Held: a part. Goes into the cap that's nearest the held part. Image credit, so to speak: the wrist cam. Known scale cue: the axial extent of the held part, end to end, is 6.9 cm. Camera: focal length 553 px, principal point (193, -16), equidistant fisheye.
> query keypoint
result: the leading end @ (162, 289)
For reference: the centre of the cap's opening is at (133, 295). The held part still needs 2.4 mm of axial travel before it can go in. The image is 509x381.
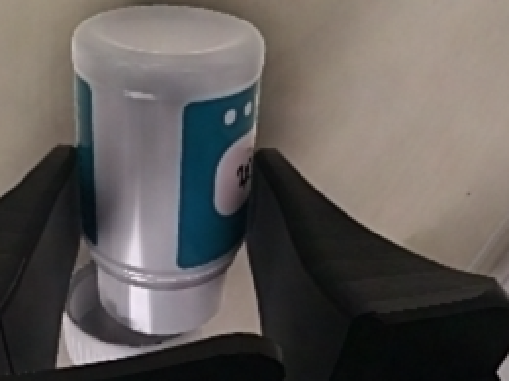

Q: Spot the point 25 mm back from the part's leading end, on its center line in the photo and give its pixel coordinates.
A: (163, 211)

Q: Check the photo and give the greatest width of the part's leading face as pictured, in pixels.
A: 125

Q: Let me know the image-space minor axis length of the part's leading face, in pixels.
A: 83

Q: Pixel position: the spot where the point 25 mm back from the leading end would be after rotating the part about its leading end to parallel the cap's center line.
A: (164, 210)

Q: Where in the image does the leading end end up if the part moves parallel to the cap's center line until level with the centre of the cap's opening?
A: (161, 296)

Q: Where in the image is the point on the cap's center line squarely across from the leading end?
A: (132, 288)

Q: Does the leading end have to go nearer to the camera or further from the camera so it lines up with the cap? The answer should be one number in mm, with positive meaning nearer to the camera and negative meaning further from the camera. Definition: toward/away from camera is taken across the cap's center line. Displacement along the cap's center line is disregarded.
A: 0.0

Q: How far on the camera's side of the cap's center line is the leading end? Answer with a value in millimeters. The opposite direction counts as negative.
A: 0.0
